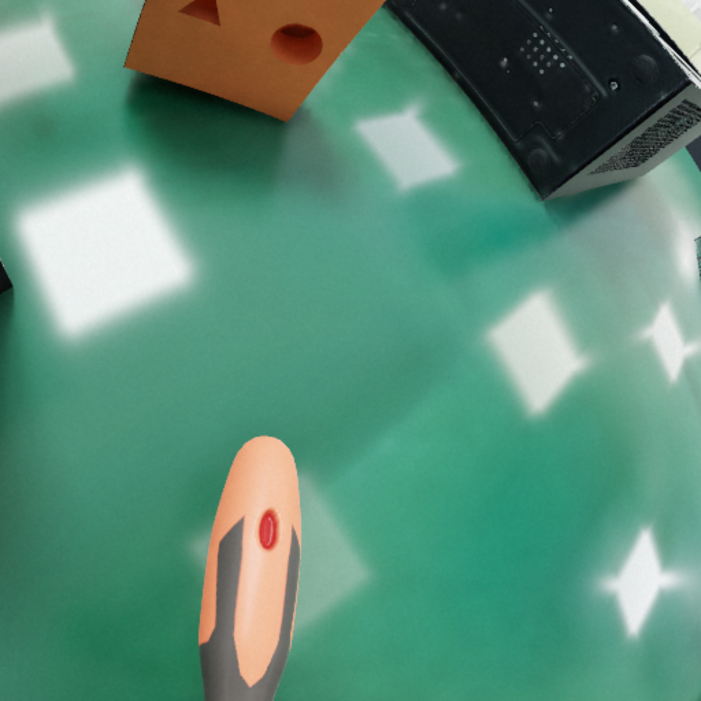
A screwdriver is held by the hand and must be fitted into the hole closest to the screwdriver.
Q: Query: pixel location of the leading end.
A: [267, 439]

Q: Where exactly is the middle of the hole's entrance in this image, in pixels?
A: [296, 45]

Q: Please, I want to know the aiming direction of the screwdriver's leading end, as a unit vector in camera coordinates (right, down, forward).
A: [0.09, -0.79, 0.61]

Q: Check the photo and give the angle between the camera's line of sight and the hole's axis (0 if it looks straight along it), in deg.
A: 32°

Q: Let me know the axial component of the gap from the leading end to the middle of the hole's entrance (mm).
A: 196.8 mm

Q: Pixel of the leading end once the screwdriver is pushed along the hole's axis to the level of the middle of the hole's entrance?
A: [291, 44]

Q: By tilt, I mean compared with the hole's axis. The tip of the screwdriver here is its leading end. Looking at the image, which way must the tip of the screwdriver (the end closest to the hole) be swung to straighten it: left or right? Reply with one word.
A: left

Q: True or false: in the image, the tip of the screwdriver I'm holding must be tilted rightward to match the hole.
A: False

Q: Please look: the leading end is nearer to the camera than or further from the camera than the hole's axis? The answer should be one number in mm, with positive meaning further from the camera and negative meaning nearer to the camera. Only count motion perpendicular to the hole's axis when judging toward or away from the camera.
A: -0.1

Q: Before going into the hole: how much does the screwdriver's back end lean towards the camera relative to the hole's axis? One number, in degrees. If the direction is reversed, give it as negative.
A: 19

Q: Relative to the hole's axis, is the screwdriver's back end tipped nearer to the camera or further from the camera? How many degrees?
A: nearer, 19°

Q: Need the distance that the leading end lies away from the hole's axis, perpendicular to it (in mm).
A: 2.5 mm

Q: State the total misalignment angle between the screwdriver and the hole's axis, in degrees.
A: 19°
